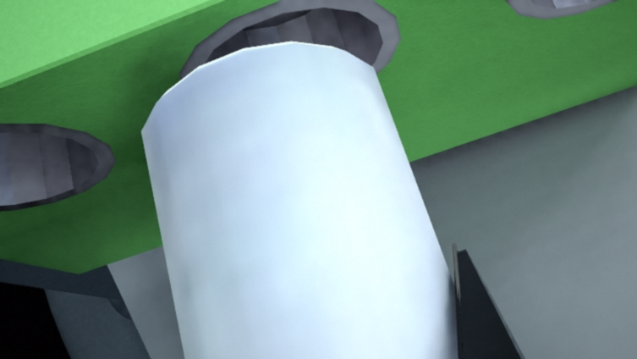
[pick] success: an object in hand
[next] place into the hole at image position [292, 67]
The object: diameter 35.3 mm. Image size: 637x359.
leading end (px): (261, 108)
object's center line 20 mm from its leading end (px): (296, 231)
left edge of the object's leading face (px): (150, 141)
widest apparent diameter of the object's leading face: 230 px
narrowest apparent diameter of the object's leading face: 116 px
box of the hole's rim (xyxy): [199, 7, 381, 112]
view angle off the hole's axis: 61.1°
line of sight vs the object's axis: 60.2°
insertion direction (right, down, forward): [-0.27, -0.91, 0.31]
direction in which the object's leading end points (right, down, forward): [-0.27, -0.89, 0.37]
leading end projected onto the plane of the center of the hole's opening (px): (234, 7)
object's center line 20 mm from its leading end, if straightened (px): (295, 234)

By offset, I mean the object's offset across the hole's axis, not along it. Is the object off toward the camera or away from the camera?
toward the camera

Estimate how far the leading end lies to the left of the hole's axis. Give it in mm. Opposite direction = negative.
6.9

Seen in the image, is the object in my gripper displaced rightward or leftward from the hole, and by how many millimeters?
Leftward, 6.9 mm

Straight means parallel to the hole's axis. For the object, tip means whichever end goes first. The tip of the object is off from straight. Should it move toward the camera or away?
toward

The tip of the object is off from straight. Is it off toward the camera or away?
away
